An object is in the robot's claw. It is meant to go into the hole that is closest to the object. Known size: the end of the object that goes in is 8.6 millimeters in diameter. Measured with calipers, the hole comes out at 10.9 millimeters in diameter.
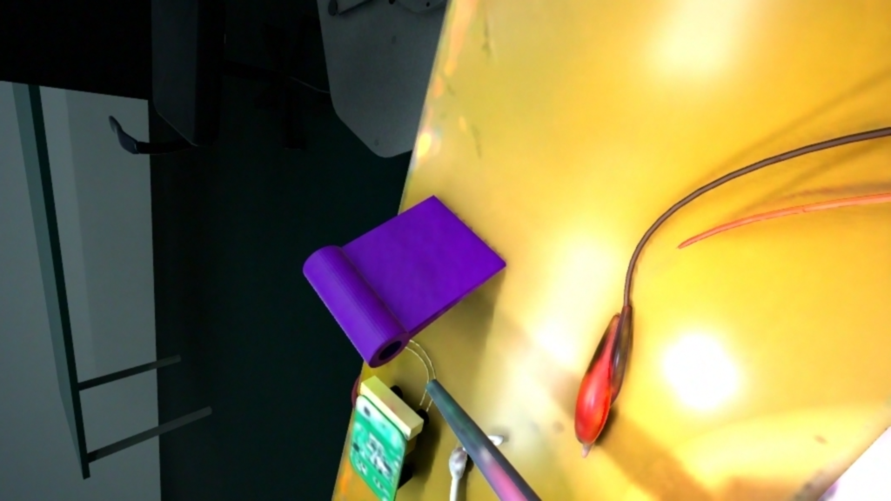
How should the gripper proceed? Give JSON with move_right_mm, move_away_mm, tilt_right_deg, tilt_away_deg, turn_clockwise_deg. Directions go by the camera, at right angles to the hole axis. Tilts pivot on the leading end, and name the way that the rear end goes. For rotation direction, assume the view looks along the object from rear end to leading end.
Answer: {"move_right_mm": -4.4, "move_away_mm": 1.3, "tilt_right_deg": 0, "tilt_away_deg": 6, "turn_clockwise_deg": 0}
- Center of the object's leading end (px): x=430, y=383
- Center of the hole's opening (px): x=390, y=350
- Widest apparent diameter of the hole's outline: 29 px
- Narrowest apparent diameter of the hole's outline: 10 px
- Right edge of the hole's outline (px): x=401, y=341
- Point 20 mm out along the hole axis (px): x=420, y=391
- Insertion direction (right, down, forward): [-0.63, -0.64, 0.44]
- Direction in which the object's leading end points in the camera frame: [-0.61, -0.59, 0.53]
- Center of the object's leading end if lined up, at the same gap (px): x=421, y=392
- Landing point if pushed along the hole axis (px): x=398, y=342
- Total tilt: 6.0 degrees
